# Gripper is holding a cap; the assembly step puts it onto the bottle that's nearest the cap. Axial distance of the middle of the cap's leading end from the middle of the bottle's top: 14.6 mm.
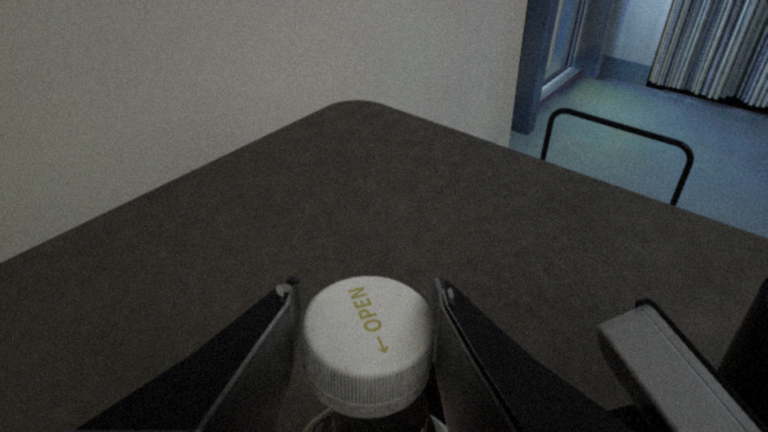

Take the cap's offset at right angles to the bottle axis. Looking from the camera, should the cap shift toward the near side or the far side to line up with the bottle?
Near side

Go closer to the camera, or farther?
Closer.
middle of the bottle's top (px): (380, 406)
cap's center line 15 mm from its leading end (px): (368, 319)
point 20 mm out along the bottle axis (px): (382, 355)
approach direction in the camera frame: [-0.03, 0.80, 0.60]
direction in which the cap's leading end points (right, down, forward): [-0.02, 0.80, 0.60]
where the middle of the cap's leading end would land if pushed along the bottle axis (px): (367, 398)
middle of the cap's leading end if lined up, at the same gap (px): (381, 369)
